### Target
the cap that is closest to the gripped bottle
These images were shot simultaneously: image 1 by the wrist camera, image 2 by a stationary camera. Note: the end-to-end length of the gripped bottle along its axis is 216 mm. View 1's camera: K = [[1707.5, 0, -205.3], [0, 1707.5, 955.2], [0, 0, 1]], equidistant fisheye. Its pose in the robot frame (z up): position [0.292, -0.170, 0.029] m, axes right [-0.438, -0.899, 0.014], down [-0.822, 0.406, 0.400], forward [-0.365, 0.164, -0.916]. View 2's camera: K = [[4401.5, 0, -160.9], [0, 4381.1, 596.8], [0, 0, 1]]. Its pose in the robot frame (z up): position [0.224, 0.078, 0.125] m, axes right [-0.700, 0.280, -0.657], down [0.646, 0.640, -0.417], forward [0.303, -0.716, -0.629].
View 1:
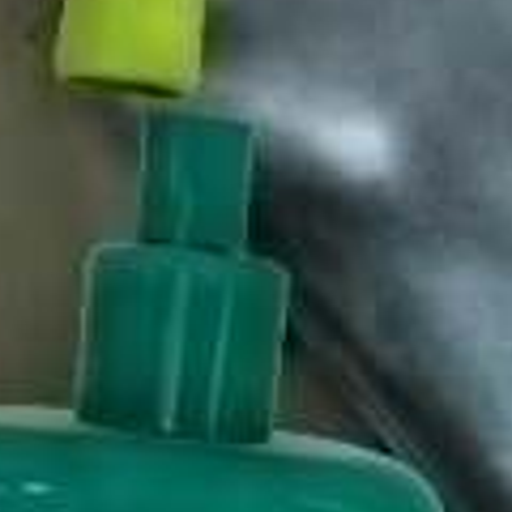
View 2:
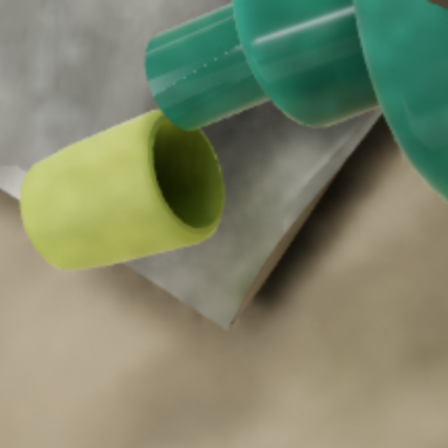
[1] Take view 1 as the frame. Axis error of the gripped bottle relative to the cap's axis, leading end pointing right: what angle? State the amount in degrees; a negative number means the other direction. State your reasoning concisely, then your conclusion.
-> Leading end at [198, 120]
20 mm back along its center line: [179, 365]
If it were straight, that would be at [163, 363]
The difference has a component of 15.5 px right
At about 12.5 px/mm, that's 15.5 / 12.5 = 1.2 mm
Its tail end leans asin(1.2 / 20) = 3° that way, so its leading end points left
So: -3
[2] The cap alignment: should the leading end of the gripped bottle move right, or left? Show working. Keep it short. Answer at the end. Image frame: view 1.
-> Leading end at [198, 120], cap at [124, 86]
Gap along the axis ≈ 2.3 mm
Pushed straight in, it lands at [202, 93]
Its miss has a component of 78.2 px right
Scale that way ≈ 12.55 px/mm
Offset = 78.2 / 12.55 = 6.2 mm
So: Left
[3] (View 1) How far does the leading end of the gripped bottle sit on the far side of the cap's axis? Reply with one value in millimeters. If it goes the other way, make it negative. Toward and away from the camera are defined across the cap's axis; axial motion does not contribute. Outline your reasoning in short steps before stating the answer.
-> View 1: leading end at [198, 120], cap at [124, 86]
View 2: leading end at [175, 82], cap at [187, 173]
Let g be the gap along the axis, d the offset away from view 1's camera, and s the offset to the right in view 1
s ≈ 6.2 mm
In view 1 it looks 1.8 mm out along the axis: 0.99 g + 0.11 d = 1.8
In view 2 it looks -7.6 mm across the axis (down is positive): 0.47 d - 0.88 s = -7.6
Solving: g = 2.3 mm, d = -4.6 mm
So: -4.6
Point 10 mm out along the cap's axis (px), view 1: [108, 203]
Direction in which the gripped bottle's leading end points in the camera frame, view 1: [0.05, -0.91, -0.40]
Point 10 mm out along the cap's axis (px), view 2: [284, 142]
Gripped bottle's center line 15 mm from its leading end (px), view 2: [322, 22]
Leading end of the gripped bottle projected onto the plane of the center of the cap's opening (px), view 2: [153, 89]
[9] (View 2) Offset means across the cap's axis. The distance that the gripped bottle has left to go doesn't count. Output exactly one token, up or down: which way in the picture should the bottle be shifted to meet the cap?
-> down
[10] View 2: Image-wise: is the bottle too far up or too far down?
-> Too far up
